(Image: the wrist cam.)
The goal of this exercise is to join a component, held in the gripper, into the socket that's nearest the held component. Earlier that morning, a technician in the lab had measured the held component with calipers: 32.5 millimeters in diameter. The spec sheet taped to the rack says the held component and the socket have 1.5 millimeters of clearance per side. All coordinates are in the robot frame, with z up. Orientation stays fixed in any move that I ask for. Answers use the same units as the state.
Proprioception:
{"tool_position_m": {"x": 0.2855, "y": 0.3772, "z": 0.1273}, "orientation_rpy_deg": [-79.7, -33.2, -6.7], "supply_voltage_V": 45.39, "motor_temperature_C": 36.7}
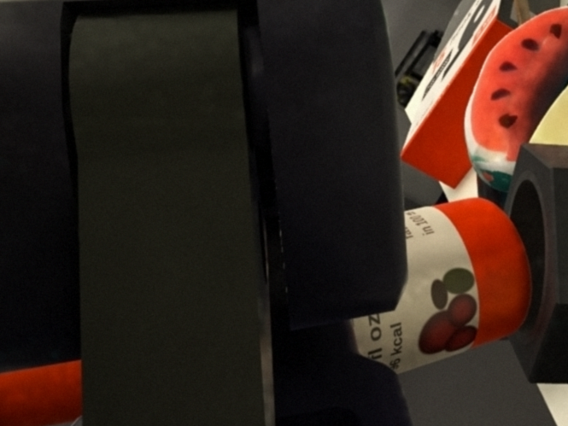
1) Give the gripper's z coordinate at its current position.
0.1273
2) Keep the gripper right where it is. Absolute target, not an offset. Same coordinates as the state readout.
{"x": 0.2855, "y": 0.3772, "z": 0.1273}
